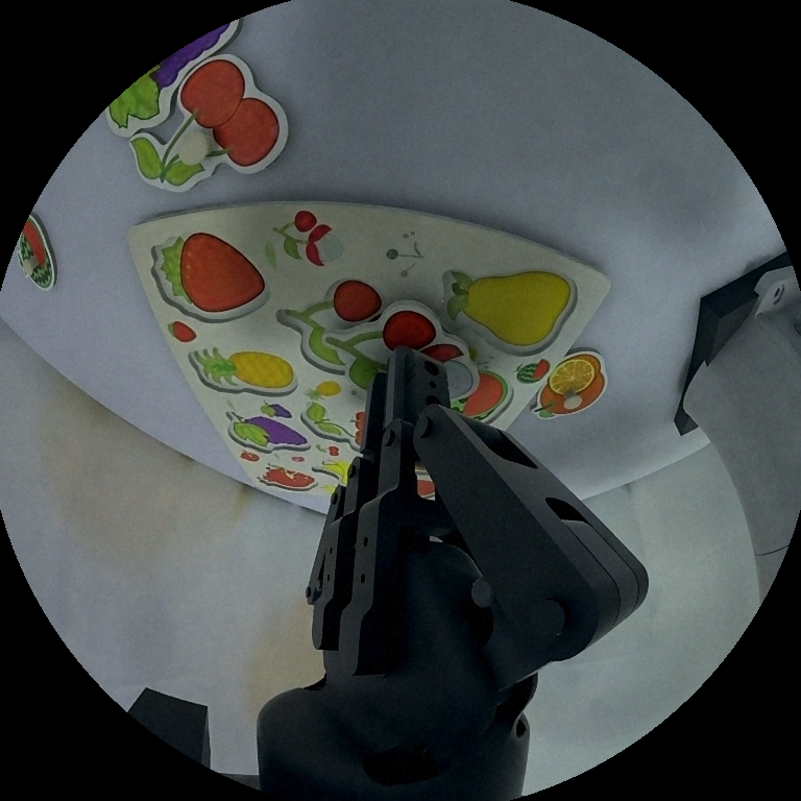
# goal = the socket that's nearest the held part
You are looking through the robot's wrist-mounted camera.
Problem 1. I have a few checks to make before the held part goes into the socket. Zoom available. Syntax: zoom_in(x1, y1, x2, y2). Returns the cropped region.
zoom_in(220, 140, 620, 540)
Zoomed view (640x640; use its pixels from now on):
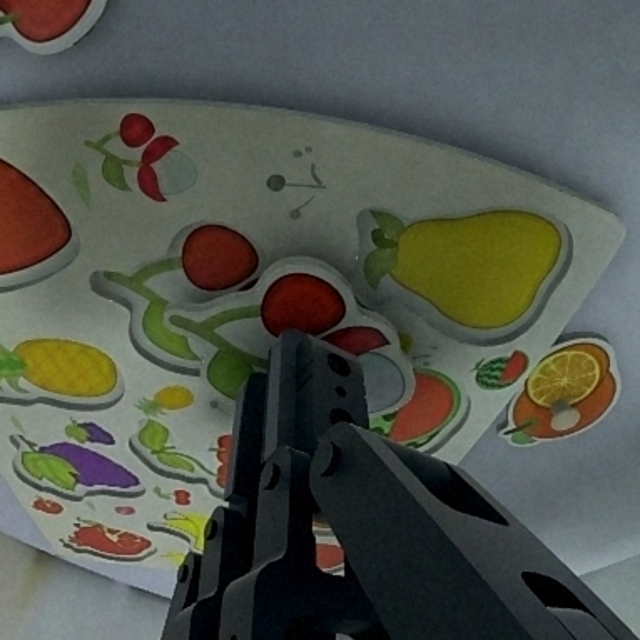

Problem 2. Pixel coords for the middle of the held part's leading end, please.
(297, 356)

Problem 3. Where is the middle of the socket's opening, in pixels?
(220, 324)

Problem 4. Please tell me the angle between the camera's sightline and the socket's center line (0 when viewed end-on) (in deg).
41°

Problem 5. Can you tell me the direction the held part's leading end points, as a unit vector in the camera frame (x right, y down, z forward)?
[-0.01, -0.80, 0.60]

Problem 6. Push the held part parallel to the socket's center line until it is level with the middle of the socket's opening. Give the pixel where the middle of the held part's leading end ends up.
(297, 336)

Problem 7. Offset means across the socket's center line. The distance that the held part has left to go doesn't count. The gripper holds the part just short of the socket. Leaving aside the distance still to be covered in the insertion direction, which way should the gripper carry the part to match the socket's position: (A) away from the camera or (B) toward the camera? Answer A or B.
B

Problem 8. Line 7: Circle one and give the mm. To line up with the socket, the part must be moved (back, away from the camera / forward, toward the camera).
Forward, toward the camera, 2.7 mm
